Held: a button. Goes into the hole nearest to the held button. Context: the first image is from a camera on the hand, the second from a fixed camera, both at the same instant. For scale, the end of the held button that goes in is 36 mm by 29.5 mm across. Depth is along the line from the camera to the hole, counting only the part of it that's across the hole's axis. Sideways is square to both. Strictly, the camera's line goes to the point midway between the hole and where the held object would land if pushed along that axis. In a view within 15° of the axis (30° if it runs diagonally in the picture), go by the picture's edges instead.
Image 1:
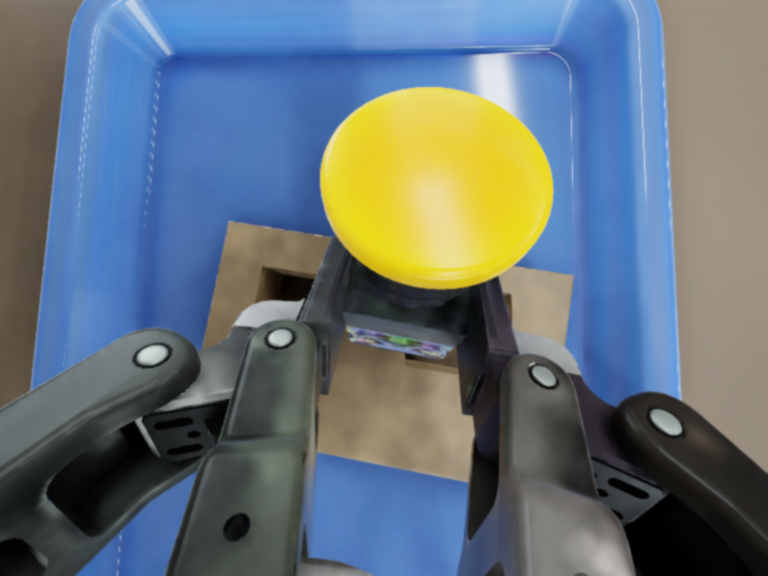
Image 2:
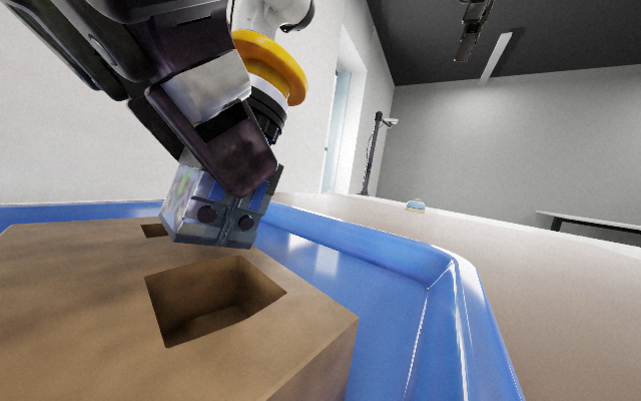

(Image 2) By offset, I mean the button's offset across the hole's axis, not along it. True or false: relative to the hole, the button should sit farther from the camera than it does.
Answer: False
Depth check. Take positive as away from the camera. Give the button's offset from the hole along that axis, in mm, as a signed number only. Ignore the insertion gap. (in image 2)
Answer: +21.6
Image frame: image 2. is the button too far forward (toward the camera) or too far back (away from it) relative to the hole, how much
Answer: too far back, 21.6 mm
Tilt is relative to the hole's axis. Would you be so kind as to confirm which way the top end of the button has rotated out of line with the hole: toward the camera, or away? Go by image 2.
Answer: Away
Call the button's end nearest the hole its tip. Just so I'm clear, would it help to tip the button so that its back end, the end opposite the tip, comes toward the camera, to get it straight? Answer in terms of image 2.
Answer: Yes
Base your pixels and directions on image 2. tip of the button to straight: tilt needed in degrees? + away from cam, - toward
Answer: +4.1°
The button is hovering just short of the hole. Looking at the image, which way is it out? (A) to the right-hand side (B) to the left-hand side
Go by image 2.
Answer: B
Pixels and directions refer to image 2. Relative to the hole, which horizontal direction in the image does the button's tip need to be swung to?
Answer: Right
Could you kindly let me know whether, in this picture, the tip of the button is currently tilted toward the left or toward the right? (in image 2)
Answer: The tip is tilted toward the left.
